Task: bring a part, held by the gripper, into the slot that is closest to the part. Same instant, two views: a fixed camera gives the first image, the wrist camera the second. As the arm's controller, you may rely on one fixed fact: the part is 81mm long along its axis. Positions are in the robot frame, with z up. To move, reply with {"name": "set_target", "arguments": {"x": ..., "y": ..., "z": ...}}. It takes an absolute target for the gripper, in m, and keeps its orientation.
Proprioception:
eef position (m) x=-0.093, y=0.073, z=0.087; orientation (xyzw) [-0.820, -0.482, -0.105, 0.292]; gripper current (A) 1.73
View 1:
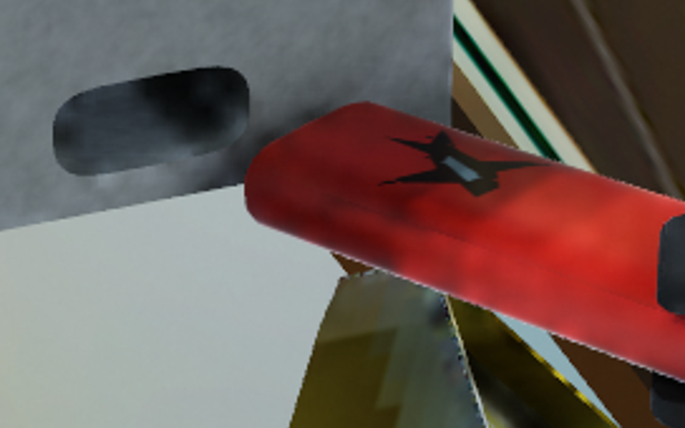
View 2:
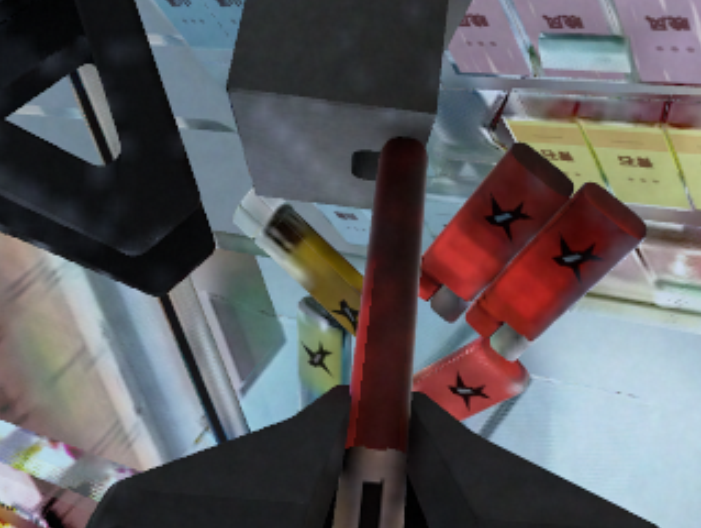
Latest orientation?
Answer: [-0.820, -0.482, -0.105, 0.292]
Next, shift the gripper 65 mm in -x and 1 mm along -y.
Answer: {"name": "set_target", "arguments": {"x": -0.158, "y": 0.072, "z": 0.087}}
